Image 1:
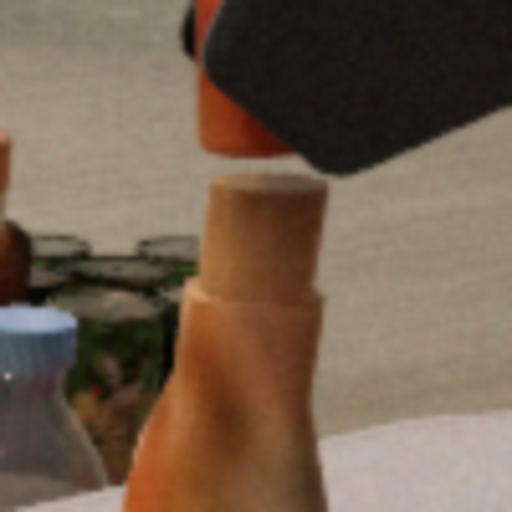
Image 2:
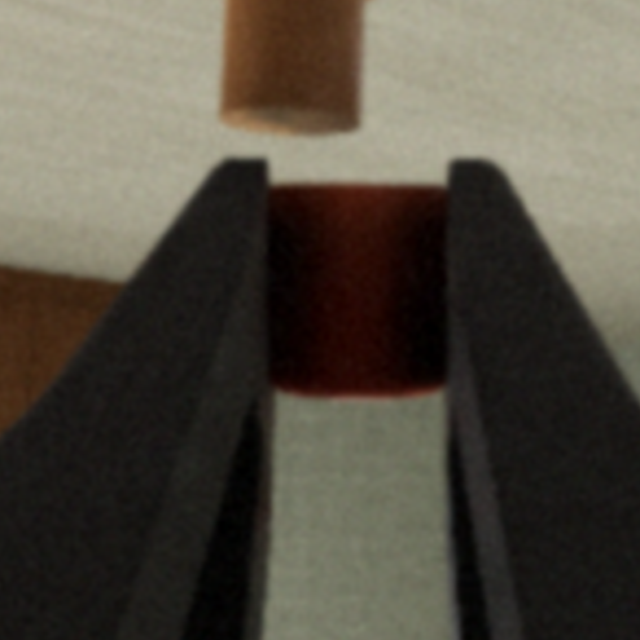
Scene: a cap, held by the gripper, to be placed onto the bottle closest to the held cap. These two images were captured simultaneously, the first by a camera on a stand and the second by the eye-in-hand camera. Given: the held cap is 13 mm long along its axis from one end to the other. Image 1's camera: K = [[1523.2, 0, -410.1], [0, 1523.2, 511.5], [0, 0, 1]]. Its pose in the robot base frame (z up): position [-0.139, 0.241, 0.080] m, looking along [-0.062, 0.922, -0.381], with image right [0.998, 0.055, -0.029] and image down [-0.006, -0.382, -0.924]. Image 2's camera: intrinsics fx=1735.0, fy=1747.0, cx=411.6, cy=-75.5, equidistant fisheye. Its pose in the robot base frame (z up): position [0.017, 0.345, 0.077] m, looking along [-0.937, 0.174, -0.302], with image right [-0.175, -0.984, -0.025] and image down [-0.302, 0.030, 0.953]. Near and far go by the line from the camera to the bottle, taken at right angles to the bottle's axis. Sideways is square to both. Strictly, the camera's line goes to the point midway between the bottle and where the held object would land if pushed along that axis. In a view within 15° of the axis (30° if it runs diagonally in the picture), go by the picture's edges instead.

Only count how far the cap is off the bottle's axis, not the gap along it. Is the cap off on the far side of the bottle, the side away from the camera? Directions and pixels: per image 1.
No

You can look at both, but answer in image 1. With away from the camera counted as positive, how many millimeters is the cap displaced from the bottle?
-4.5 mm

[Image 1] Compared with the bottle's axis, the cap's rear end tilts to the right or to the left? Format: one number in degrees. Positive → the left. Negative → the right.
8
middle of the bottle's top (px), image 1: (269, 181)
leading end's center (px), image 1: (281, 143)
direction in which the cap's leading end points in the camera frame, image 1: [0.17, 0.91, 0.36]
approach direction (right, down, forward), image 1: [0.03, 0.92, 0.38]
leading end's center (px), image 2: (358, 183)
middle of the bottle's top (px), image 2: (290, 122)
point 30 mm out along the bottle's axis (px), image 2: (274, 591)
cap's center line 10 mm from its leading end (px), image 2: (358, 339)
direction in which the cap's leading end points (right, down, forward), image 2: [0.00, -0.99, 0.16]
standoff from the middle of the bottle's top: 3.8 mm
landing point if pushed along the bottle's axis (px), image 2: (360, 125)
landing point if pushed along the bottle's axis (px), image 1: (274, 191)
